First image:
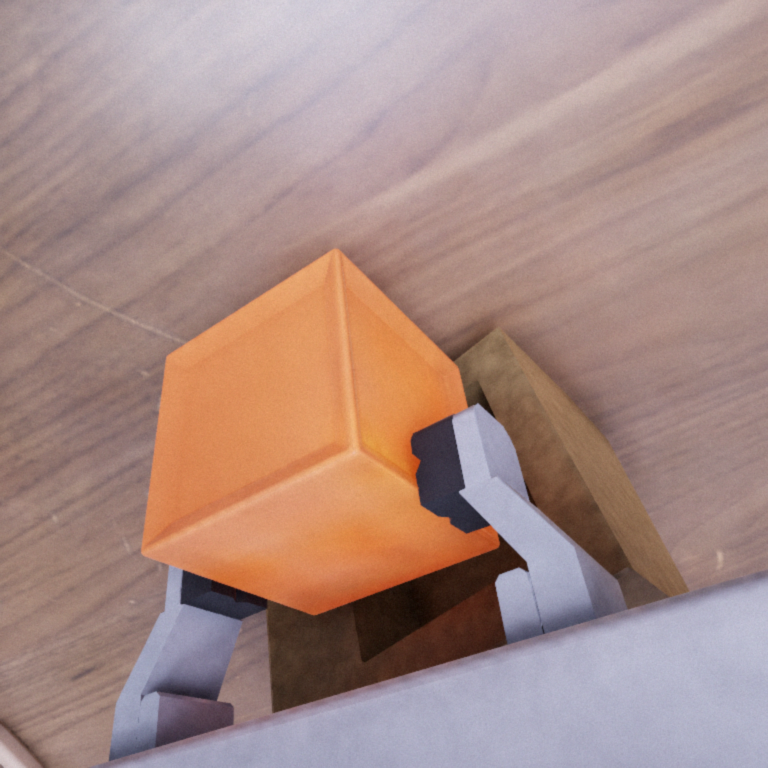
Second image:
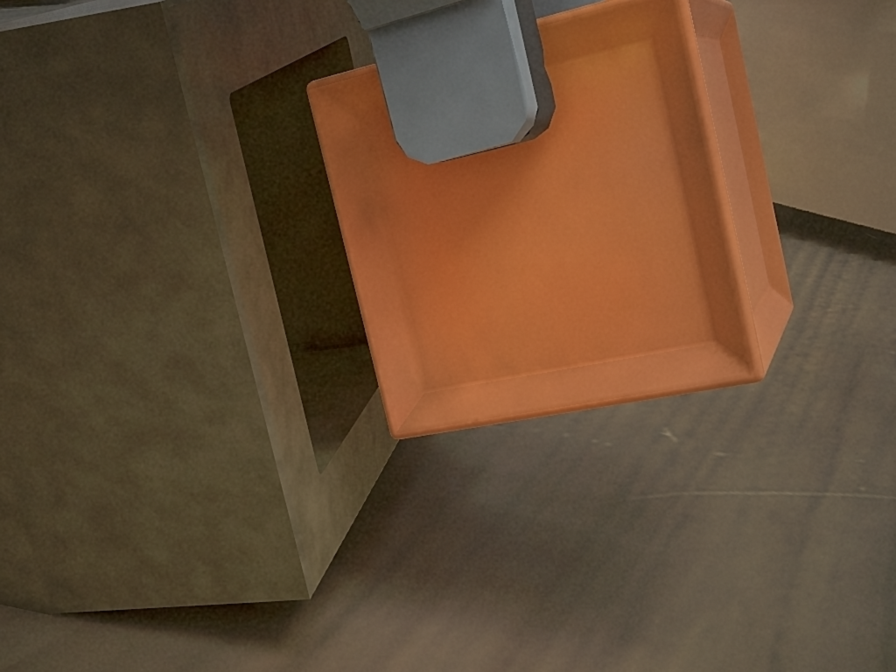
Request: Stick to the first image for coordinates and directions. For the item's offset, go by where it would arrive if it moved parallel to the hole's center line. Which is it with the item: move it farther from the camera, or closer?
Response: Move it closer to the camera, 2.8 mm.

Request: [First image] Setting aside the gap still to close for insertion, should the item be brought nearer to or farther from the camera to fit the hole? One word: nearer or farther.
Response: nearer

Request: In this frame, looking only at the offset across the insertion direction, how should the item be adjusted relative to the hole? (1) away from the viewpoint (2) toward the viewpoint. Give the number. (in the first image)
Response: 2

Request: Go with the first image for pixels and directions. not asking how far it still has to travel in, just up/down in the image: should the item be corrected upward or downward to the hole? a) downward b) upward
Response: a

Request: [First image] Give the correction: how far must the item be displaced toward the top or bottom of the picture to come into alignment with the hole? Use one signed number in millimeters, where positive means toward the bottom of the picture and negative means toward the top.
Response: +0.7 mm

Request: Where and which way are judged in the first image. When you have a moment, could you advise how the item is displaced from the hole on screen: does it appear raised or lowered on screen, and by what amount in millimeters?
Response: Raised, 0.7 mm

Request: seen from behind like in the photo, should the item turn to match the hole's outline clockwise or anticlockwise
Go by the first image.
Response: anticlockwise

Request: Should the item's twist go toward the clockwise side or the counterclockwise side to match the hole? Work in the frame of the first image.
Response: counterclockwise

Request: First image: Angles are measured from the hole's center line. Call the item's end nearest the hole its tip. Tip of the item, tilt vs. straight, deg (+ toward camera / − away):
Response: -7°
